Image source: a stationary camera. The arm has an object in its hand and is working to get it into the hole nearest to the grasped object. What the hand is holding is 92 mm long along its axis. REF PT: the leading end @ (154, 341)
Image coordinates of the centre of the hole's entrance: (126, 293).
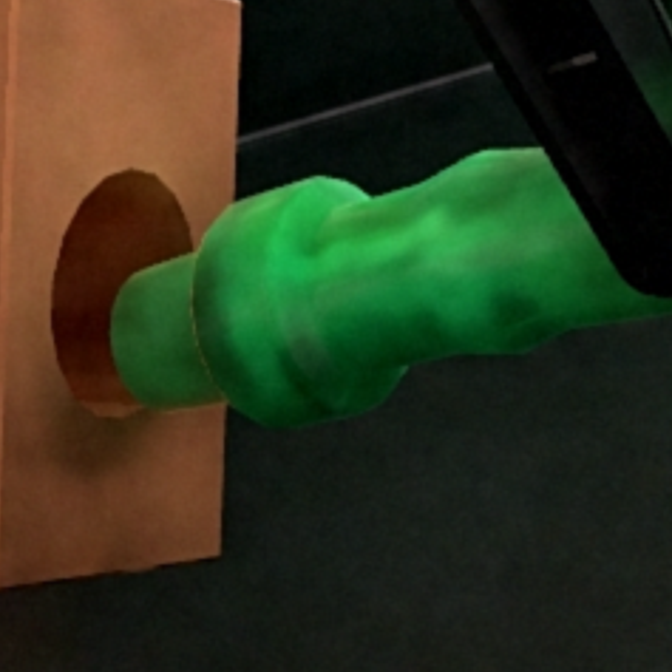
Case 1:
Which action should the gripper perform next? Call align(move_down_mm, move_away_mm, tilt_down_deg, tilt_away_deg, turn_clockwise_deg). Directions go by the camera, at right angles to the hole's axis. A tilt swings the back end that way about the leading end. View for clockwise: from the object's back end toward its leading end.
align(-3.8, -2.2, 14, 9, 0)
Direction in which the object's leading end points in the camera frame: [-0.76, 0.20, 0.62]
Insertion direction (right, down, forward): [-0.86, -0.04, 0.52]
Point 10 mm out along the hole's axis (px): (228, 297)
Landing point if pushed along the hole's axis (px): (140, 340)
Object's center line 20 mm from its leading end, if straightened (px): (365, 353)
